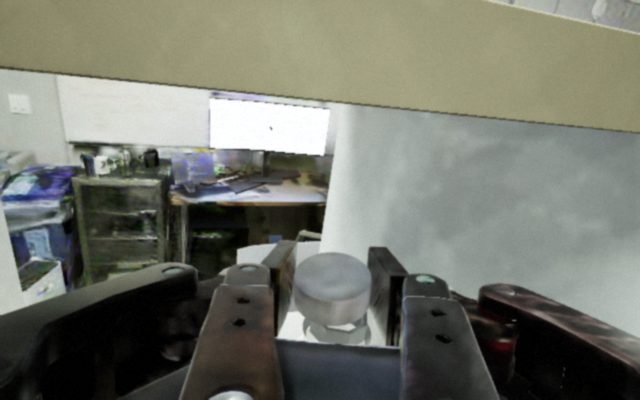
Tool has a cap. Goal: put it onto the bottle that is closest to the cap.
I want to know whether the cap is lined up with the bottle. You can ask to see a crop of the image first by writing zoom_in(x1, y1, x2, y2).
zoom_in(250, 250, 390, 390)
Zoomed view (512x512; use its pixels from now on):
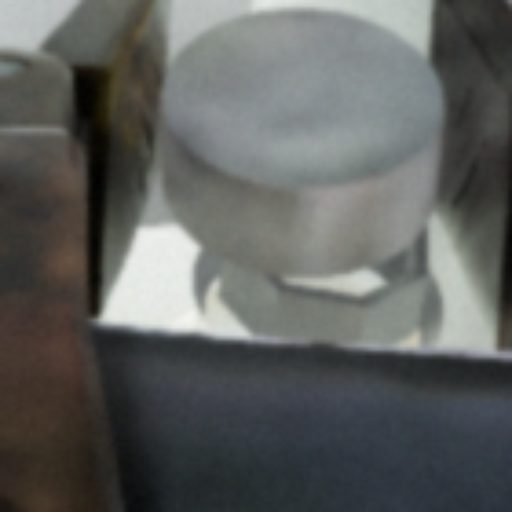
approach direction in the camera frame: [-0.13, 0.92, 0.37]
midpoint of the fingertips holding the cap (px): [300, 65]
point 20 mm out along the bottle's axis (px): [358, 66]
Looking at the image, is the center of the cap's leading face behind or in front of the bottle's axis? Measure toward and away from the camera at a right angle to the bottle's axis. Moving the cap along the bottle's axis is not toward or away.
in front
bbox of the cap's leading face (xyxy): [162, 89, 438, 280]
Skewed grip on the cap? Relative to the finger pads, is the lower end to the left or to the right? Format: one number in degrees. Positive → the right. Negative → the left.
2
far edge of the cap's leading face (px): [315, 90]
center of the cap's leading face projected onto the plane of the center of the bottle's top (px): [289, 238]
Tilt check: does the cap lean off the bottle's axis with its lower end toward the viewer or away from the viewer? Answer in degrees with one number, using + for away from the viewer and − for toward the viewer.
6
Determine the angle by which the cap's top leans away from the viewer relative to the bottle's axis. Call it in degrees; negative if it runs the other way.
-6
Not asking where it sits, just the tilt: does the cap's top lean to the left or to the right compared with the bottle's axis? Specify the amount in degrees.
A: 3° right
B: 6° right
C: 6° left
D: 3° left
C
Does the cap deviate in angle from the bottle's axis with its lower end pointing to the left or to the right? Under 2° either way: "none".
right
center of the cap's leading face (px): [299, 175]
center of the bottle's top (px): [328, 228]
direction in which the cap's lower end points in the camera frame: [-0.01, 0.90, 0.44]
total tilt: 8°
